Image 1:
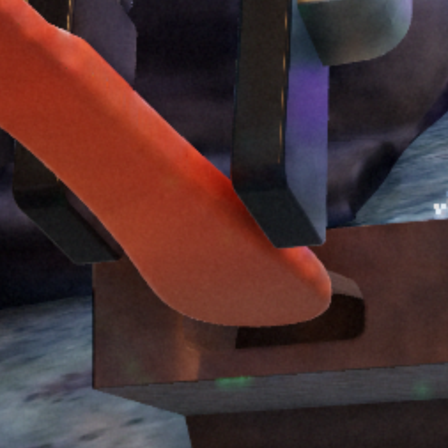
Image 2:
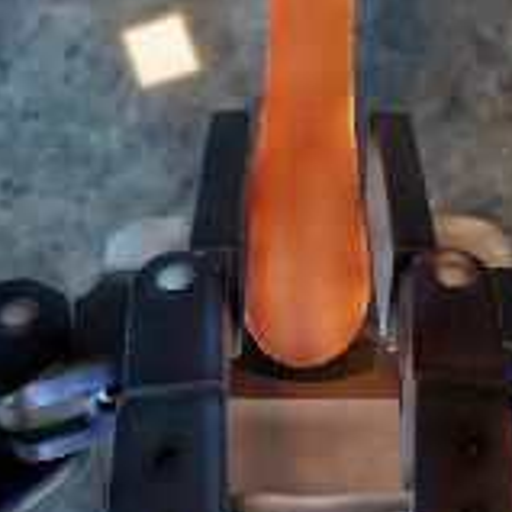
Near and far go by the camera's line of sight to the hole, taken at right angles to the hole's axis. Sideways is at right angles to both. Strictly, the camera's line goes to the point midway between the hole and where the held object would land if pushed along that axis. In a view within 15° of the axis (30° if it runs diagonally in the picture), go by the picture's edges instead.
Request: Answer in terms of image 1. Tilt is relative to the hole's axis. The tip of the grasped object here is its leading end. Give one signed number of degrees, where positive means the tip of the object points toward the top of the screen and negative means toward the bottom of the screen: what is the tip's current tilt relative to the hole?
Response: -4.3
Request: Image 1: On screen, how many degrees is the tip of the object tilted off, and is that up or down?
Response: 4.3°, down
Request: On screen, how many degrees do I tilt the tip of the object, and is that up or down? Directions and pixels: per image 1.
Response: 4.3°, up
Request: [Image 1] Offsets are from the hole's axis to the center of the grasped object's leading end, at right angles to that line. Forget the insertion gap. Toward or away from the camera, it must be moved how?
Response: Away from the camera
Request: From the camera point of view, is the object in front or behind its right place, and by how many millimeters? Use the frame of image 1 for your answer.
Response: In front, 0.7 mm
